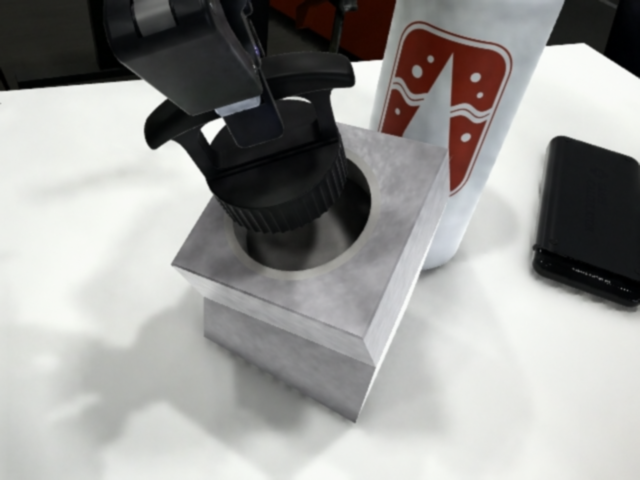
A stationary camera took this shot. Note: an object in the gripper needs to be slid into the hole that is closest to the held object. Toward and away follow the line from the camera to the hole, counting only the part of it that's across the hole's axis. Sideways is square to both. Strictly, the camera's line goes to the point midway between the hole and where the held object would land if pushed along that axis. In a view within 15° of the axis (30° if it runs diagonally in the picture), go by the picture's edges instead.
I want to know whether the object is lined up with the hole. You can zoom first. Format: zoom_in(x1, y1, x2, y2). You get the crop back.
zoom_in(140, 20, 480, 360)
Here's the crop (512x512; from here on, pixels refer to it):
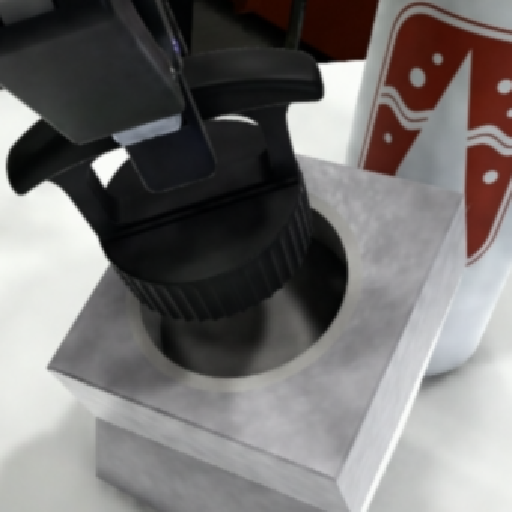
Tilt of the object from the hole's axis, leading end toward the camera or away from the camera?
Toward
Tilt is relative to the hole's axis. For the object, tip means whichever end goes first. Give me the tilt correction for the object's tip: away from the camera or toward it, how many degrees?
Away from the camera, 4°
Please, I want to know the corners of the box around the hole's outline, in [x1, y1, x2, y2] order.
[139, 193, 347, 378]
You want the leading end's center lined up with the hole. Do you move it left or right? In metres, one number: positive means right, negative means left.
0.002
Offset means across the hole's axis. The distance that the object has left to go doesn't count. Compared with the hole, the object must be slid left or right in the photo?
Right
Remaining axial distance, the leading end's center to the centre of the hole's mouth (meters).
0.004 m
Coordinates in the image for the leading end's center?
(215, 238)
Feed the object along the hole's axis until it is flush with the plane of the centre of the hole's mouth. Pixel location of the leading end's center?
(218, 245)
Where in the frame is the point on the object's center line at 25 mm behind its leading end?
(193, 190)
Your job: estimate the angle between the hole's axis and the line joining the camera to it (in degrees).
35 deg
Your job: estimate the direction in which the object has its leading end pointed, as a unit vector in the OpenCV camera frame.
[0.23, 0.52, 0.82]
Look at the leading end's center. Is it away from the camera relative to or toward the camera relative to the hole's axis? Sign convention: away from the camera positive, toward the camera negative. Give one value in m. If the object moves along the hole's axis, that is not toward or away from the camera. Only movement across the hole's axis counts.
0.017
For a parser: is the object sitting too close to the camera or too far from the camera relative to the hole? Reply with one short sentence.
It is too far from the camera.
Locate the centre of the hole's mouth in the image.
(241, 280)
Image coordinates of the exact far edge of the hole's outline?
(205, 205)
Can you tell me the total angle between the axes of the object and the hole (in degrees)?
4 deg
